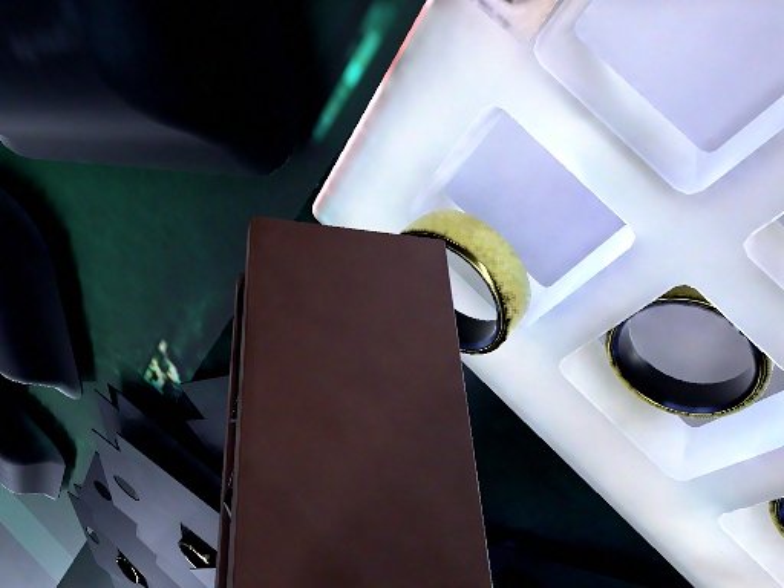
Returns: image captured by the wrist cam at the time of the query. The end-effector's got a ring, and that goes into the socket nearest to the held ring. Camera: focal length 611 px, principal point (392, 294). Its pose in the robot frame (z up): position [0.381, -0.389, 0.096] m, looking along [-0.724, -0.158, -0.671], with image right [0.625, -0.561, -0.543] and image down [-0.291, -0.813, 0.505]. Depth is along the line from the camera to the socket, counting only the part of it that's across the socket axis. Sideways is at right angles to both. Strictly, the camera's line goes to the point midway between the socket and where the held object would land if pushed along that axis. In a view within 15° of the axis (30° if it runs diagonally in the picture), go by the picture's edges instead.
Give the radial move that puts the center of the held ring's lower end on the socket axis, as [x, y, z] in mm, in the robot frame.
[8.7, 2.9, 0.0]
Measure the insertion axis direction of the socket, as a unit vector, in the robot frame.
[0.00, 0.00, -1.00]
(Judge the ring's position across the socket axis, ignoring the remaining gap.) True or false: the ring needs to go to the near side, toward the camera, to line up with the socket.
True
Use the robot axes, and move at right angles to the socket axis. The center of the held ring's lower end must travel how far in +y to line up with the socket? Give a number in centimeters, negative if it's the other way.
+0.29
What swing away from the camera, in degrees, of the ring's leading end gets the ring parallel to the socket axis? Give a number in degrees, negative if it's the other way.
+9
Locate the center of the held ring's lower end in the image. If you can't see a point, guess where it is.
(467, 271)
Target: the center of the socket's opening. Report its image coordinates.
(507, 227)
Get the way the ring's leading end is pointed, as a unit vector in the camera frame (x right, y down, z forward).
[0.61, -0.57, 0.55]
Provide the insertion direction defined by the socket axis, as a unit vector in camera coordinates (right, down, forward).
[0.54, -0.51, 0.67]
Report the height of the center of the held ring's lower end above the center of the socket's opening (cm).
0.33 cm
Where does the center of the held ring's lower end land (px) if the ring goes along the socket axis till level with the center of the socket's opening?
(476, 261)
